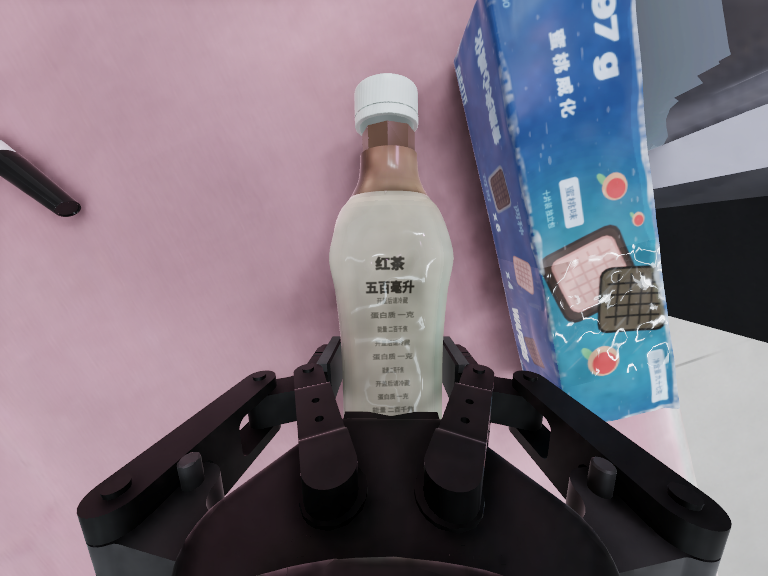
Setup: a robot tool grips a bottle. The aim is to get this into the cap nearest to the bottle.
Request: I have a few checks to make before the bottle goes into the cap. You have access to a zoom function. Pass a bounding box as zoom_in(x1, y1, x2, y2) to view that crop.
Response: zoom_in(250, 80, 510, 340)
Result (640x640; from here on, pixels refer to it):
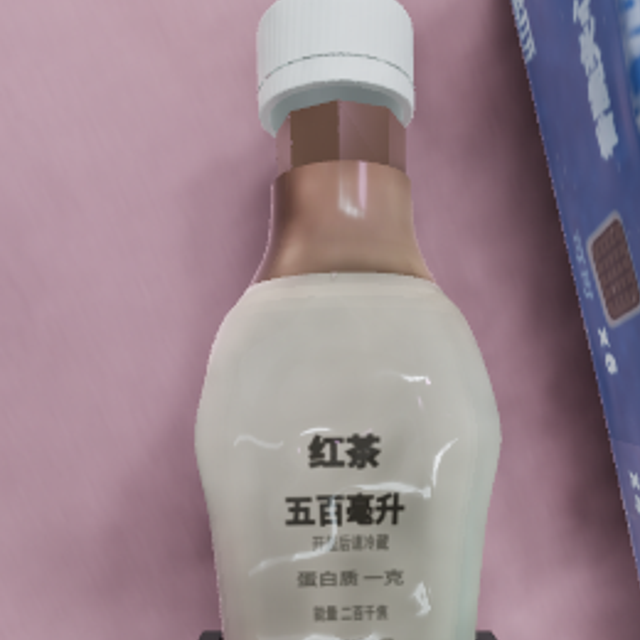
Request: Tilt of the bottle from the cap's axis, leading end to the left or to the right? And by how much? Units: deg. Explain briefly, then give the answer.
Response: Leading end at (340, 131)
50 mm back along its center line: (343, 387)
If it were straight, that would be at (344, 387)
The difference has a component of 1.5 px to the left
At about 4.71 px/mm, that's 1.5 / 4.71 = 0.3 mm
Its back end leans asin(0.3 / 50) = 0° that way
Answer: 0 degrees
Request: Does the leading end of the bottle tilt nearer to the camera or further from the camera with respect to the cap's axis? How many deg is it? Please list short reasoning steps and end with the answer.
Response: If it were straight, the bottle would be seen about 68° from end-on
It's seen about 67° from end-on
Its back end leans 68 - 67 = 1° nearer to the camera, so its leading end points further from the camera
Answer: 1 degree further
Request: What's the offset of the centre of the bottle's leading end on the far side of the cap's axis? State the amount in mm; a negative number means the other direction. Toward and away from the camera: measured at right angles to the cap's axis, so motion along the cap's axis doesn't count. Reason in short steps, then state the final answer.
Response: Leading end at (340, 131), cap at (336, 119)
Gap along the axis ≈ 3.0 mm
Pushed straight in, it lands at (340, 114)
Its miss has a component of 4.9 px nearer to the camera
Scale that way ≈ 2.27 px/mm
Offset = 4.9 / 2.27 = 2.2 mm
Answer: -2.2
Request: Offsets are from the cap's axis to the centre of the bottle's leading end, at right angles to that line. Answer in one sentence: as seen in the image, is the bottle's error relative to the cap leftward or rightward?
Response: Its error is rightward.
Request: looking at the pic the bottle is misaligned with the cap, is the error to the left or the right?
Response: to the right
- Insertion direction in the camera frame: [-0.02, -0.98, -0.17]
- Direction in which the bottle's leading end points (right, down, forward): [-0.01, -0.99, -0.16]
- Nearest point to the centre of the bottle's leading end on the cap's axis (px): (336, 135)
